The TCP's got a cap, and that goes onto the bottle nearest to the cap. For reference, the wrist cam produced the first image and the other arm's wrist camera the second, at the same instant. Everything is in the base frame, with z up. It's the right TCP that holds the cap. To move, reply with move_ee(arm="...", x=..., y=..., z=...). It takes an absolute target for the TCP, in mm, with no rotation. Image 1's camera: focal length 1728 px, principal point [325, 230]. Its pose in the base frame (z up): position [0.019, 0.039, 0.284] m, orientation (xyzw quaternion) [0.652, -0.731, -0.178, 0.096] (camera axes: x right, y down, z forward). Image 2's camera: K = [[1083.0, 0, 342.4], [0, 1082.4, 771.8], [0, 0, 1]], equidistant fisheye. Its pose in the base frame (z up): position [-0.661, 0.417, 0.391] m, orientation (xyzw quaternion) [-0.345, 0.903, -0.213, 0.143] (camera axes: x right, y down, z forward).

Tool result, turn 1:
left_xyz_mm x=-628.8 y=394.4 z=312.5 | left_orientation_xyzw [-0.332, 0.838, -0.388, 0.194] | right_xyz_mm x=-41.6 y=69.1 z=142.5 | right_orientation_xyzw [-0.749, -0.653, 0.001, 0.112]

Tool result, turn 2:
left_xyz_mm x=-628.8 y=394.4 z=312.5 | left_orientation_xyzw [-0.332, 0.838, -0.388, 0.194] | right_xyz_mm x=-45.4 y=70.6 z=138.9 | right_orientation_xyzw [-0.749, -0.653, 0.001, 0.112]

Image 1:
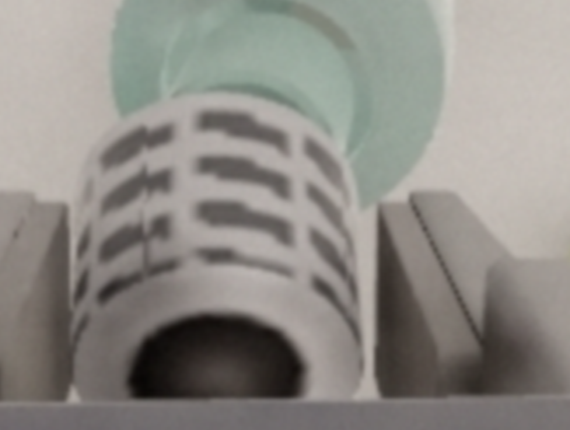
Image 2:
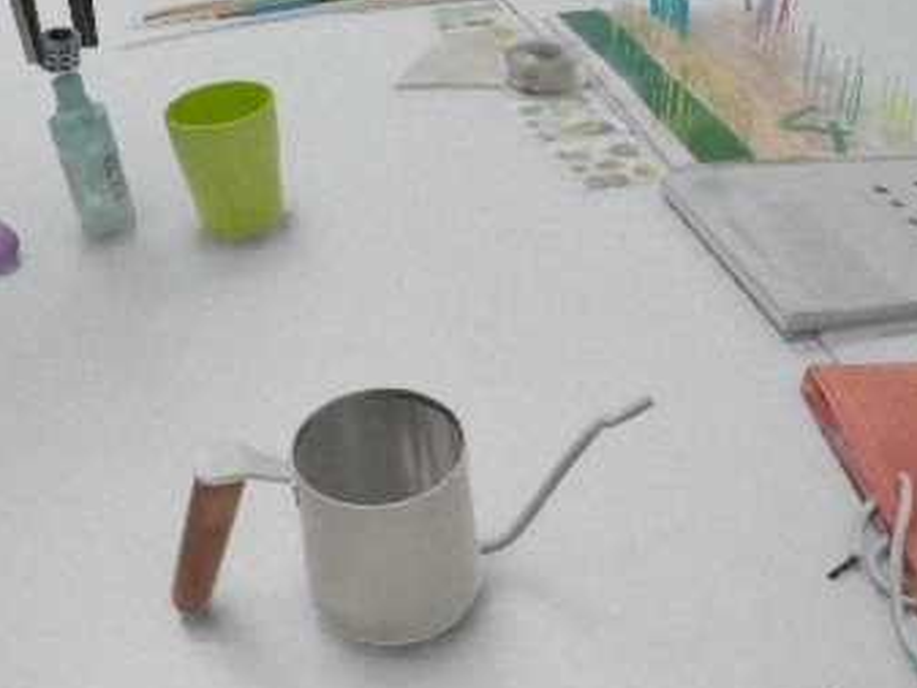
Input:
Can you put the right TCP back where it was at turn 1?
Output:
move_ee(arm="right", x=-41.6, y=69.1, z=142.5)
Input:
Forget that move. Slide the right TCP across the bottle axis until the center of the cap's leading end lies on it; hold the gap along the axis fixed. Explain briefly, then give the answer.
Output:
Now at x=-45.4 y=70.6 z=138.9
Move by x=0.1 y=-0.9 z=0.0
x: -45.4 + 0.1 = -45.3
y: 70.6 - 0.9 = 69.7
z: 138.9 + 0.0 = 138.9
So: move_ee(arm="right", x=-45.3, y=69.7, z=138.9)
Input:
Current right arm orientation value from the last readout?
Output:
[-0.749, -0.653, 0.001, 0.112]
